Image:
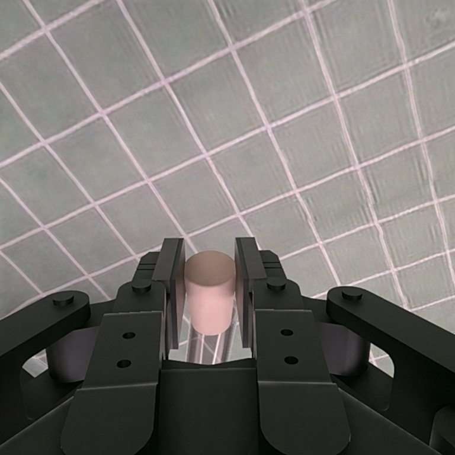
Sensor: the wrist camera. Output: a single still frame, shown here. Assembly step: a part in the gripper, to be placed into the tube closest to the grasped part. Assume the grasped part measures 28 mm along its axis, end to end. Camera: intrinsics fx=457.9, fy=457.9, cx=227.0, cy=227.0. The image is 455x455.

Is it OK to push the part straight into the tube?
No. Swing the part's rear end 7° to the right, pivoting on its leading end. Move the part 0.9 mm to the right and 8.0 mm further from the camera. Then push it straight in.
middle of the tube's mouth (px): (215, 307)
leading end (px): (211, 320)
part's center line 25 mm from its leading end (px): (210, 273)
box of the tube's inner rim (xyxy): [194, 291, 236, 323]
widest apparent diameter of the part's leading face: 40 px
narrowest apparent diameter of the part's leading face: 31 px
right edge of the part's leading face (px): (231, 321)
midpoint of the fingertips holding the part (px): (210, 271)
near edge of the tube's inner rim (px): (212, 323)
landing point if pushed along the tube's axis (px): (210, 322)
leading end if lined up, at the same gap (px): (215, 305)
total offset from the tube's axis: 8.1 mm
